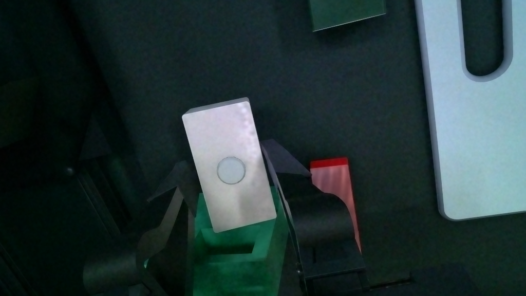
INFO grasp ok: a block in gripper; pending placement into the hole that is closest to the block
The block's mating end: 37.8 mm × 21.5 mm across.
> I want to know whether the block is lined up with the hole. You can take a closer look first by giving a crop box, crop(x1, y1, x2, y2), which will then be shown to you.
crop(110, 46, 360, 296)
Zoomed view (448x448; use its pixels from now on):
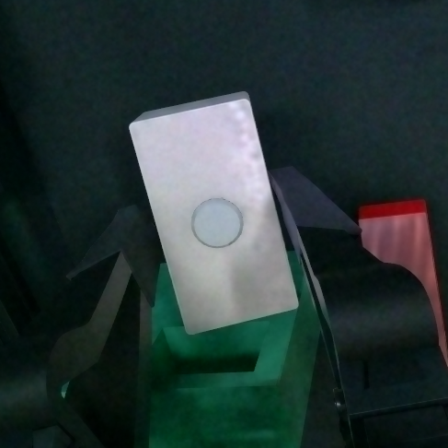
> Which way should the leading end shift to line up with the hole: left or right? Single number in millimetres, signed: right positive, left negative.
-16.3
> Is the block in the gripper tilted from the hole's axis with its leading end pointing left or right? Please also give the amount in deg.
2° left
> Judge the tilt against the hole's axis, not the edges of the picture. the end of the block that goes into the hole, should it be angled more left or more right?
right
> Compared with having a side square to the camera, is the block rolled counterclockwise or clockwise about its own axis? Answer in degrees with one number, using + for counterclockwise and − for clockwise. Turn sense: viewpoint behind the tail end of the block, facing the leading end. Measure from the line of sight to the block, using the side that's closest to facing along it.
-6
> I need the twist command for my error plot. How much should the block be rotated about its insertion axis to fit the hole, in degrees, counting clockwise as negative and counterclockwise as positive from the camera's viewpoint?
-16°
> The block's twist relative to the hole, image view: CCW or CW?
CCW
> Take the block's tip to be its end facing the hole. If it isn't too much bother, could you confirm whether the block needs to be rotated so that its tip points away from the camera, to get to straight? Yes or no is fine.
Yes
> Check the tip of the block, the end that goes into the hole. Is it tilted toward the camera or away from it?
Toward the camera
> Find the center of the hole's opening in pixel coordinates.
[204, 347]
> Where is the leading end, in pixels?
[242, 308]
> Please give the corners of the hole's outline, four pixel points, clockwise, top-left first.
[162, 327], [269, 320], [253, 371], [133, 376]
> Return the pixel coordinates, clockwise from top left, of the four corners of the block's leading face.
[192, 304], [291, 282], [298, 312], [186, 336]
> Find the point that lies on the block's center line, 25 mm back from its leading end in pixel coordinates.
[226, 241]
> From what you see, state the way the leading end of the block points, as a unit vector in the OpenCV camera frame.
[0.20, 0.94, 0.27]
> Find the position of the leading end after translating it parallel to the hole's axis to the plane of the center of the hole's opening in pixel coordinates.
[249, 335]
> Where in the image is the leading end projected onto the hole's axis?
[195, 320]
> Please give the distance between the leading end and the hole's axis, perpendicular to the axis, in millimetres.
16.4
